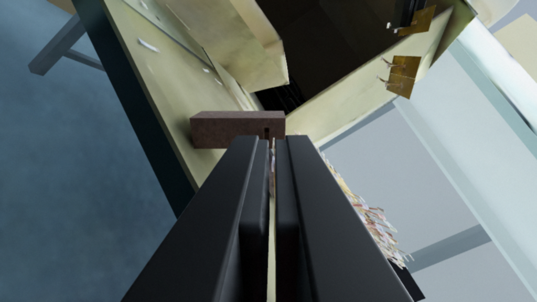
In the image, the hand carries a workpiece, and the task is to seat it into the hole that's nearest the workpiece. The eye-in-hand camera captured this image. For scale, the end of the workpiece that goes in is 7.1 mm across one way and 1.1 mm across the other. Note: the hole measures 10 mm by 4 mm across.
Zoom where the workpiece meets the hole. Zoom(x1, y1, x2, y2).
zoom(220, 90, 320, 190)
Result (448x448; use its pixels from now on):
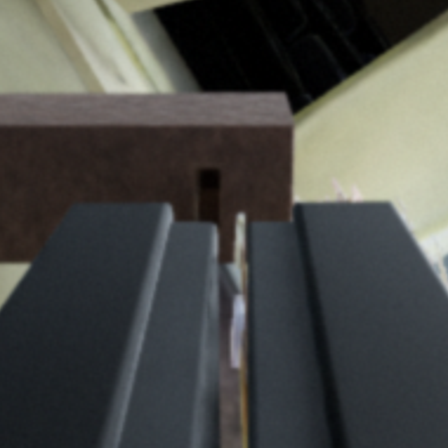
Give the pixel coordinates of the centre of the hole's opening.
[207, 199]
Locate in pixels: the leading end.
[239, 234]
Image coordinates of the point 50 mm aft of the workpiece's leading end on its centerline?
[243, 375]
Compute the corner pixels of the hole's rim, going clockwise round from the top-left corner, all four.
[194, 168], [220, 168], [220, 228], [195, 228]
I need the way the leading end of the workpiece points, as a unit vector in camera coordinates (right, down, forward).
[0.01, -0.34, 0.94]
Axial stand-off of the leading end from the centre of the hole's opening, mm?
2 mm
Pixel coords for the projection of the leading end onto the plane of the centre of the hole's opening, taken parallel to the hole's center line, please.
[239, 230]
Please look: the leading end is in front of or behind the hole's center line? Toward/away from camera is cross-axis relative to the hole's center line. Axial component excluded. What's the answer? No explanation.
behind
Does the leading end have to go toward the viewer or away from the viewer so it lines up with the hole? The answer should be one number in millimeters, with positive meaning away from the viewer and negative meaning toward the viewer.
-5
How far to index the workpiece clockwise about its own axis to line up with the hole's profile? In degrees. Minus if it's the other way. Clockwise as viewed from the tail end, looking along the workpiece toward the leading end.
-4
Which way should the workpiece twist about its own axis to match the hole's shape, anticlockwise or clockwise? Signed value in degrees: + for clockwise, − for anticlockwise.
-4
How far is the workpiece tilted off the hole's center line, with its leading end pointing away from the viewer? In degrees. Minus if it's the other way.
1
